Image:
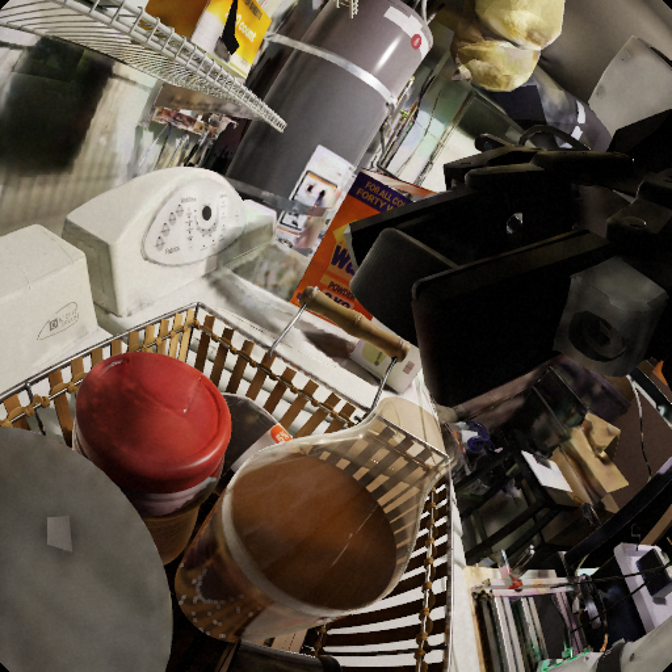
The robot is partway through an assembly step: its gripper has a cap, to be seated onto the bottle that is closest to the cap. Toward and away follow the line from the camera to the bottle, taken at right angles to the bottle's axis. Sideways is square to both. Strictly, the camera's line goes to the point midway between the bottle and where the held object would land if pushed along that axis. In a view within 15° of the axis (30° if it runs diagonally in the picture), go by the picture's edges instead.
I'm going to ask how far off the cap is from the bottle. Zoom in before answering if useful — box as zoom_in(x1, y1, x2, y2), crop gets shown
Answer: zoom_in(130, 110, 490, 470)
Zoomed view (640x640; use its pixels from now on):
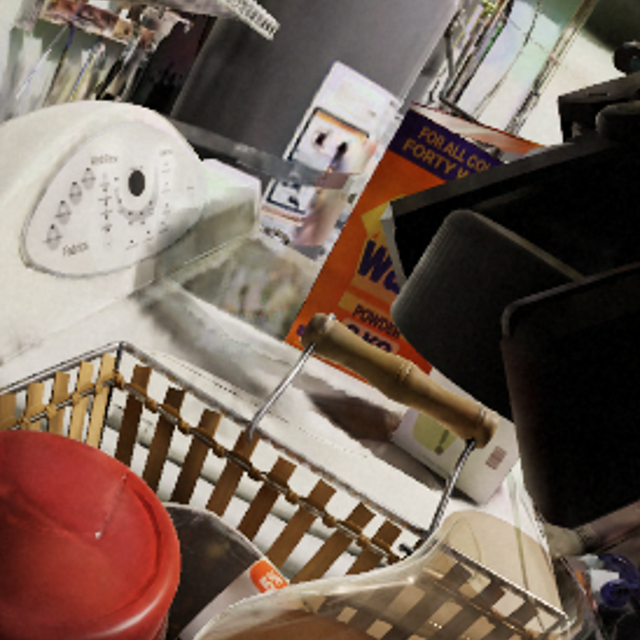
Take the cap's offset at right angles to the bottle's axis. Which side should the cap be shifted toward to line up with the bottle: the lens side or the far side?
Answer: the far side
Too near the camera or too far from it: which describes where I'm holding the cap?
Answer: Too near the camera.
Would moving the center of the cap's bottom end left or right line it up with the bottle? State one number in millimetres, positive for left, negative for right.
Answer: -17.1
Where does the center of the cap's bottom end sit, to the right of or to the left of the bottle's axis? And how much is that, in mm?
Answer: 17.1 mm left
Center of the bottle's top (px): [515, 571]
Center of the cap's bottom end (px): [503, 373]
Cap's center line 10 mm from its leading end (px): [549, 300]
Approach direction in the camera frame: [-0.47, 0.79, 0.39]
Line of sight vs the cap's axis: 75.8 degrees
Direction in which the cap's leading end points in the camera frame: [-0.45, 0.79, 0.40]
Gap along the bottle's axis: 25.1 mm
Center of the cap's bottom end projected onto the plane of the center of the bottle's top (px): [396, 525]
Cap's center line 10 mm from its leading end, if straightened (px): [551, 301]
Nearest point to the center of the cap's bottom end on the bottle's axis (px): [624, 440]
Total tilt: 1.3 degrees
